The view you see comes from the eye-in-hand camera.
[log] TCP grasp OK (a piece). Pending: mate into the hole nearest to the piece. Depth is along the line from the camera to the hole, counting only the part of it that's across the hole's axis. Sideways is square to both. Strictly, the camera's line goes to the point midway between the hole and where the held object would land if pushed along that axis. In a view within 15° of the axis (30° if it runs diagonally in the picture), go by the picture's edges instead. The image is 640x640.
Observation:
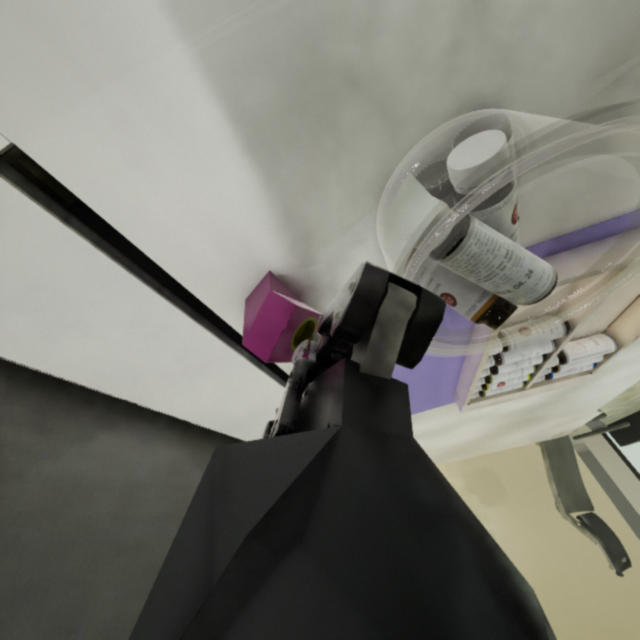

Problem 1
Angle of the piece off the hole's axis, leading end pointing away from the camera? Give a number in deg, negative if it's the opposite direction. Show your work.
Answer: If it were straight, the piece would be seen about 64° from end-on
It's seen about 63° from end-on
Its back end leans 64 - 63 = 1° closer to the camera, so its leading end points farther from the camera
So: +1
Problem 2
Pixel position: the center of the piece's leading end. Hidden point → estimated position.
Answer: (301, 352)
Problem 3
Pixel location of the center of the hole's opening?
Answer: (304, 334)
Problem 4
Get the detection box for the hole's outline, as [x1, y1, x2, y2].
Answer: [293, 320, 315, 348]
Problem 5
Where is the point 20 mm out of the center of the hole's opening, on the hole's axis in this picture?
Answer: (326, 348)
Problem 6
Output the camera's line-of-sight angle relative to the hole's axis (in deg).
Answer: 63°
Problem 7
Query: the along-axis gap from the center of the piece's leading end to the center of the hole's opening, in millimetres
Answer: 5.3 mm
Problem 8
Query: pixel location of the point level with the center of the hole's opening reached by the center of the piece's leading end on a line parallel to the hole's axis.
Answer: (296, 348)
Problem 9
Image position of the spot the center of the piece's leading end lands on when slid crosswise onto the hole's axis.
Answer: (310, 338)
